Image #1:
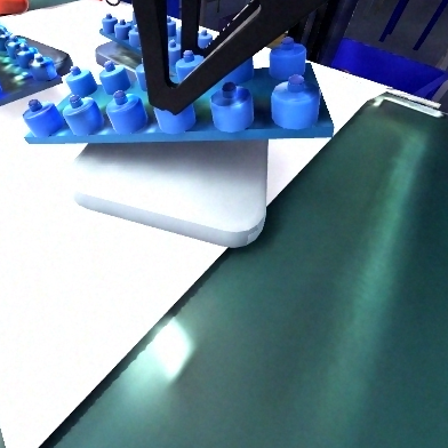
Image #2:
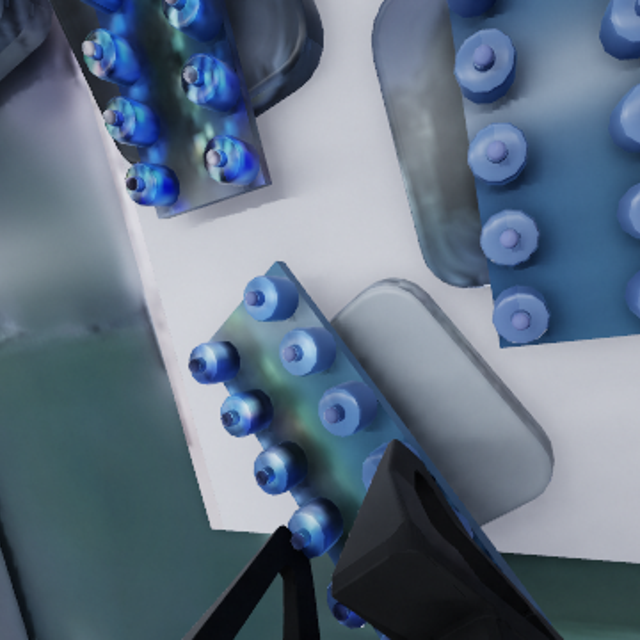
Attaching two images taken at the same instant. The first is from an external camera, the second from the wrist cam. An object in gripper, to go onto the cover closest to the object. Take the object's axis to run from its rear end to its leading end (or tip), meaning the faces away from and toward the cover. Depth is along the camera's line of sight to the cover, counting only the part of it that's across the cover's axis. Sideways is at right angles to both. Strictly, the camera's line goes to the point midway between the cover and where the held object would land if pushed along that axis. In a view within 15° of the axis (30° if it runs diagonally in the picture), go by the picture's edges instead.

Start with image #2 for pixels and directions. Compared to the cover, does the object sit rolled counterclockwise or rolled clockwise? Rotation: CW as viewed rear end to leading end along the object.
counterclockwise
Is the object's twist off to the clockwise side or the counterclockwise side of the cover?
counterclockwise
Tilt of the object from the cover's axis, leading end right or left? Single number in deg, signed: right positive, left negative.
13
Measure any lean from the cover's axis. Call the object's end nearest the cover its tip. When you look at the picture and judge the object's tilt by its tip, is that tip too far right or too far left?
The tip is too far right.
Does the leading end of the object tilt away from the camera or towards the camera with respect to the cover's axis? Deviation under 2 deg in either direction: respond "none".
away
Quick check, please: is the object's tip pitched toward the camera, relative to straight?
No
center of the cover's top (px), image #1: (180, 137)
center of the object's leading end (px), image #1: (167, 108)
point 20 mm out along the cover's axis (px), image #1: (180, 114)
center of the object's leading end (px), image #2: (347, 458)
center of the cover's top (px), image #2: (380, 441)
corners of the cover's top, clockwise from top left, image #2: (232, 409), (390, 267), (573, 482), (372, 582)
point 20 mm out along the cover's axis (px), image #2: (367, 464)
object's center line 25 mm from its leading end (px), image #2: (314, 480)
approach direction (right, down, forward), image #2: [0.33, -0.23, 0.91]
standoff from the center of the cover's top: 24 mm
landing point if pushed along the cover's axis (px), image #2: (365, 431)
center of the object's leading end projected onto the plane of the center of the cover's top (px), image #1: (168, 138)
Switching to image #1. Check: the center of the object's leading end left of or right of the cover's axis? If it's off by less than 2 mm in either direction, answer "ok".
left
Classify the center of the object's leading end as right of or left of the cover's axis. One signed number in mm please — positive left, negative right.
8
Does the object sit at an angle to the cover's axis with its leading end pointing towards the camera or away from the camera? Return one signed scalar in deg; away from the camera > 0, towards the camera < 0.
-4
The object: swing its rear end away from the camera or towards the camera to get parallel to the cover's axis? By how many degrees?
towards, 4 deg
